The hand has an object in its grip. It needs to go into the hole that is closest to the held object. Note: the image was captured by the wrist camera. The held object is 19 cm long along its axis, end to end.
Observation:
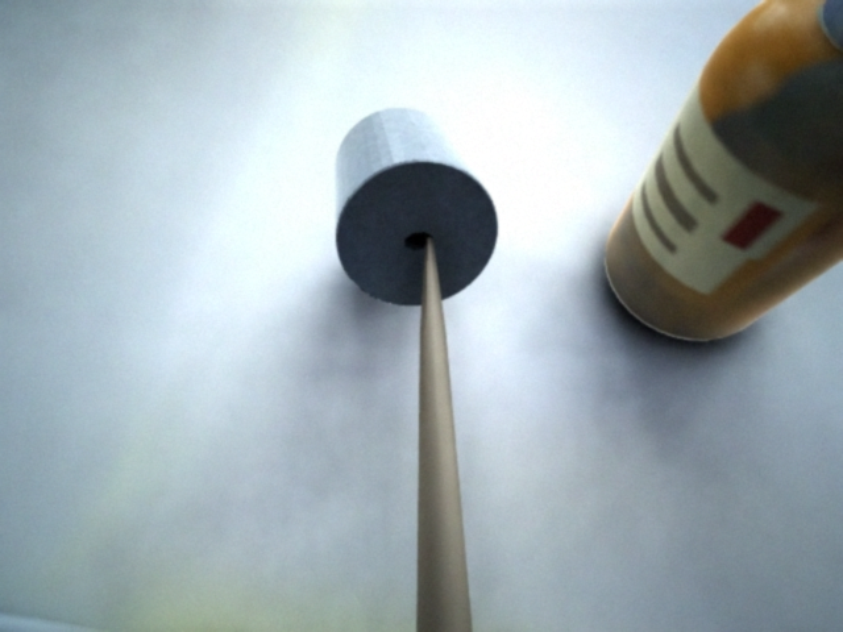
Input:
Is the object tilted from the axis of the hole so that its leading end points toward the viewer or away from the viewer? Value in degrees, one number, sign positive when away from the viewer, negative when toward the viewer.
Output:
-3
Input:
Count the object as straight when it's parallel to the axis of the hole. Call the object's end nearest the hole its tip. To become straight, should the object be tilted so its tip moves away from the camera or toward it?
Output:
It should be tilted so its tip moves away from the camera.
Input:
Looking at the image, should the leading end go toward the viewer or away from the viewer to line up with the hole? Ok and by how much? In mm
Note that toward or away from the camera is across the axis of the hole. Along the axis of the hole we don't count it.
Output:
0.1 mm away
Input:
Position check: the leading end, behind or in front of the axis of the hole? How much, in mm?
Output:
0.1 mm in front
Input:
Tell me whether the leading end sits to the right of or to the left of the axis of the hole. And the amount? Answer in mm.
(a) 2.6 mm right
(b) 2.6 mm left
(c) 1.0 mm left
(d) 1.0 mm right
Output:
a
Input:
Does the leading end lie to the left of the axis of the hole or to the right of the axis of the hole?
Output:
Right
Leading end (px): (429, 241)
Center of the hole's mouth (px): (418, 241)
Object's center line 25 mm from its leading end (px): (431, 303)
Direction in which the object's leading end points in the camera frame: [-0.01, -0.68, 0.73]
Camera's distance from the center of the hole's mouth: 13.1 cm
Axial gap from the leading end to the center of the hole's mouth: 2.1 mm
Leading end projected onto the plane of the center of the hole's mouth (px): (428, 237)
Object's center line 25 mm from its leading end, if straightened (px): (447, 295)
